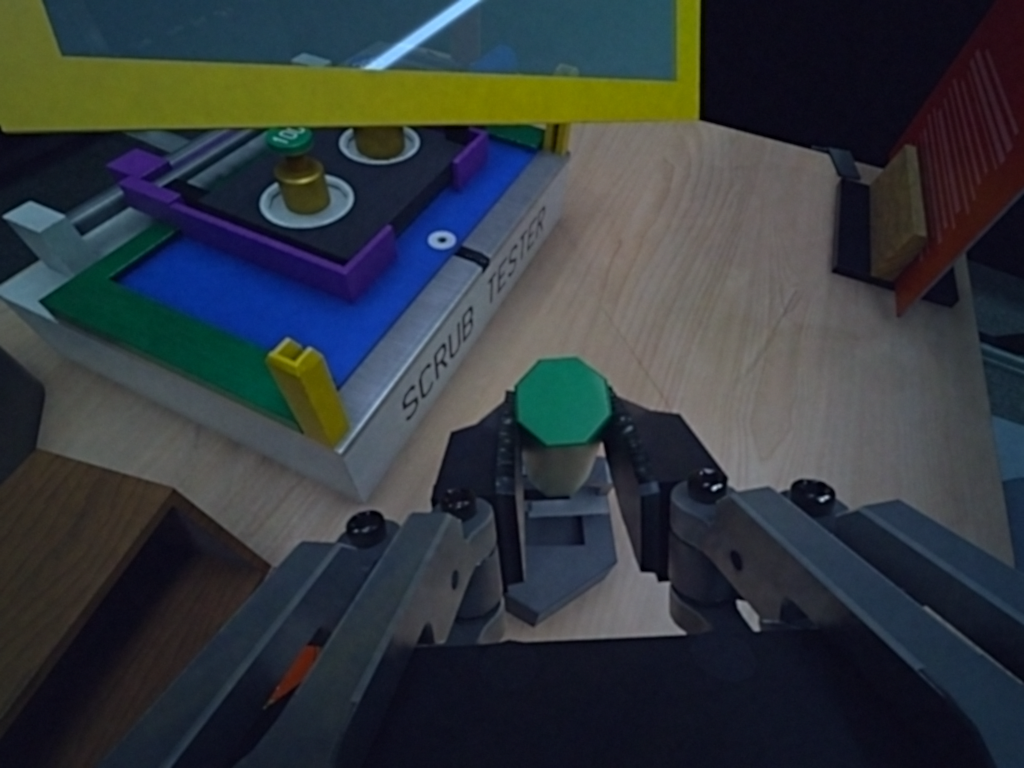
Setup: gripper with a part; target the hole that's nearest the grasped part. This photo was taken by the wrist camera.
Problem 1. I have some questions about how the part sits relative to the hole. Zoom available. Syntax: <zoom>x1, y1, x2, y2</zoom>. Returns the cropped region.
<zoom>290, 170, 760, 640</zoom>
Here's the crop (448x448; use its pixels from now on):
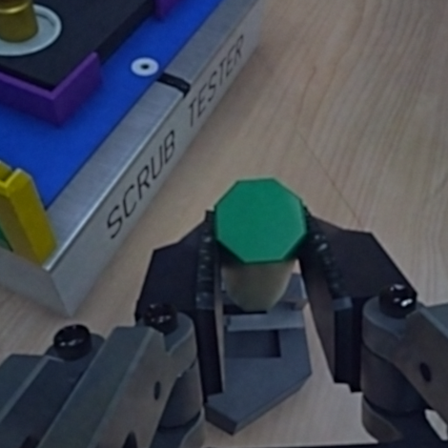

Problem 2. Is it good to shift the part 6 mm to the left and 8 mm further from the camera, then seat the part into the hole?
No. That move goes the wrong way. Tilt the part's back end 3° to the right and 17° further from the camera, pivoting on its lower end. Move the part 6 mm to the left and 8 mm nearer to the camera. Then guide it straight in.

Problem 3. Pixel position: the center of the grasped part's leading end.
[254, 302]

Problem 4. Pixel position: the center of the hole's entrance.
[232, 330]

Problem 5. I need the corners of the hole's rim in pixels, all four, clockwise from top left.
[186, 304], [275, 304], [281, 357], [186, 358]

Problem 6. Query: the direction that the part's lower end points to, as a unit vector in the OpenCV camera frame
[0.07, 0.36, 0.93]

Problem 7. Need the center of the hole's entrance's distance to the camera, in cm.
23.0 cm

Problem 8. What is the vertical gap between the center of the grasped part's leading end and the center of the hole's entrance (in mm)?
17

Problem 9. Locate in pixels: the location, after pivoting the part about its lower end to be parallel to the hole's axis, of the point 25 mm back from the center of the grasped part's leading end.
[262, 276]

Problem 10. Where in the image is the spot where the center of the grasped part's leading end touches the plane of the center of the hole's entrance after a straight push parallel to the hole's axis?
[249, 318]
